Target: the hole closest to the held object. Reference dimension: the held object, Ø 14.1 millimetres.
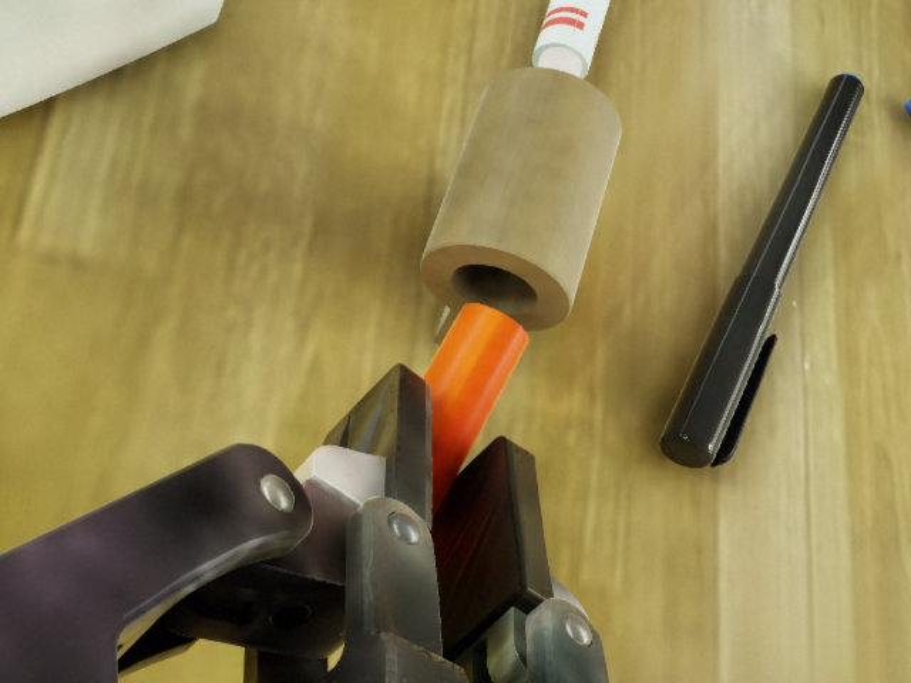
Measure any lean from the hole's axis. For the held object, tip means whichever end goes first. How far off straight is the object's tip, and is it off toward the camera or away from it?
7°, toward the camera
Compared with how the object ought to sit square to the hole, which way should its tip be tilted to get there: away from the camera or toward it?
Away from the camera
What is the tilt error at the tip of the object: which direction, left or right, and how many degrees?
Right, 10°
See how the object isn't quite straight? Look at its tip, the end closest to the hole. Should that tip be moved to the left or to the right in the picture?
Left
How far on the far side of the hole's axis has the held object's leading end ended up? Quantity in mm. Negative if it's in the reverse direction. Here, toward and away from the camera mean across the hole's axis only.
+3
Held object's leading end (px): (496, 323)
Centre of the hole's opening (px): (494, 290)
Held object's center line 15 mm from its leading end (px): (458, 390)
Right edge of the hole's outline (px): (537, 304)
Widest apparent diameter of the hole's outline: 91 px
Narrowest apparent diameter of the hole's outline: 44 px
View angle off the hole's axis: 61°
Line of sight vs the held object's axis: 70°
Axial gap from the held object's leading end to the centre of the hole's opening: 5 mm
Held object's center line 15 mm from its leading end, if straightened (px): (473, 393)
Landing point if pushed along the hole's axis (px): (503, 300)
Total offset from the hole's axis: 4 mm
